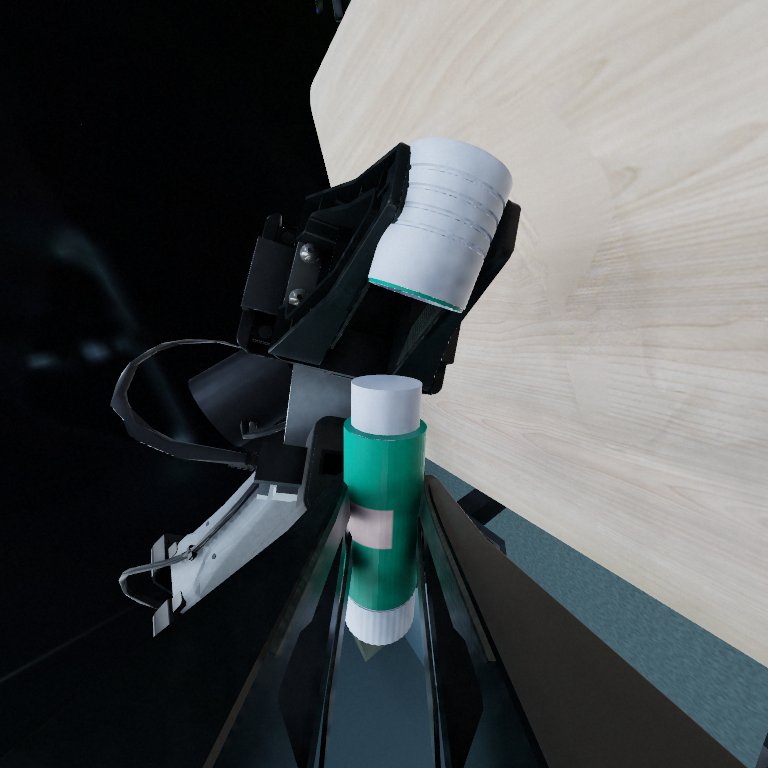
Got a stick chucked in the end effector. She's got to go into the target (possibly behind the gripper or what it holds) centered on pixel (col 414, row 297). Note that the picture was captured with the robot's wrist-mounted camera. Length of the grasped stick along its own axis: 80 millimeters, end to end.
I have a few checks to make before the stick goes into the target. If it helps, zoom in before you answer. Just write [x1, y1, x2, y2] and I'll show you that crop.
[130, 220, 590, 680]
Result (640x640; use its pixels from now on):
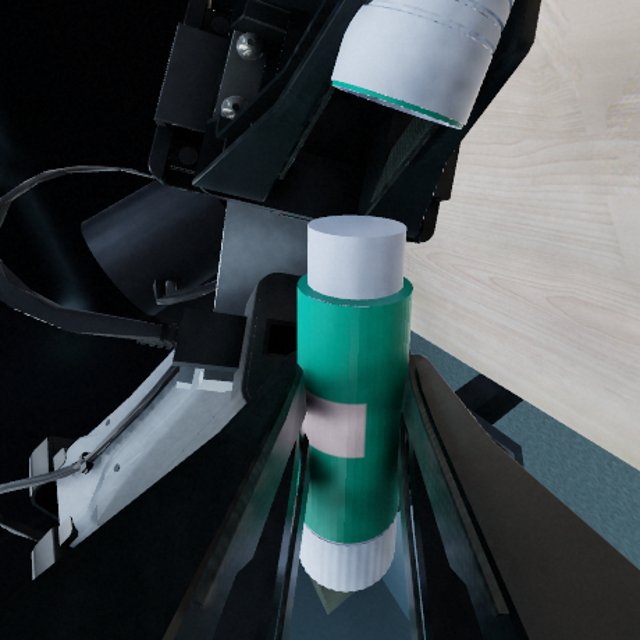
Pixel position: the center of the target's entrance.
[396, 107]
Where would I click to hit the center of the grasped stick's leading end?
[357, 225]
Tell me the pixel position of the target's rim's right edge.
[453, 127]
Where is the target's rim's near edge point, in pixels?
[397, 105]
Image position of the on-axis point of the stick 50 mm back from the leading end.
[350, 438]
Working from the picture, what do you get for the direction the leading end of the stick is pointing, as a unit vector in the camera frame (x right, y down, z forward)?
[0.03, -0.97, -0.23]
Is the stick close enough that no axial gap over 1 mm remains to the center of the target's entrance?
no
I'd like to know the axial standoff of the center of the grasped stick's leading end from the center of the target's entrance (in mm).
24 mm
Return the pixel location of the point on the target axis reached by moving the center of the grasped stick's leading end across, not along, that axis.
[354, 230]
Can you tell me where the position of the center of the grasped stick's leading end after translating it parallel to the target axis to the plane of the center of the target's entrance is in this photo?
[397, 108]
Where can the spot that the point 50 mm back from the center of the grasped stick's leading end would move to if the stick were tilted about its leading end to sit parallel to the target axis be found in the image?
[289, 422]
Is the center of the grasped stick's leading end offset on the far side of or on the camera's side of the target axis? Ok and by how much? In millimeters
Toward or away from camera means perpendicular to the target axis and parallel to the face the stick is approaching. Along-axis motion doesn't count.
Can't tell exactly from this view: probably between 1 mm to the camera's side and 29 mm to the far side. A closer look or another angle would help.
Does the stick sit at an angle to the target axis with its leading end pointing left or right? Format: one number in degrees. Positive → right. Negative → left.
-17
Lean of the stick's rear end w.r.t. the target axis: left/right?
right
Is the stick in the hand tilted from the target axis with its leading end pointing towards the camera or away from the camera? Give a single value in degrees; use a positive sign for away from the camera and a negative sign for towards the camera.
1
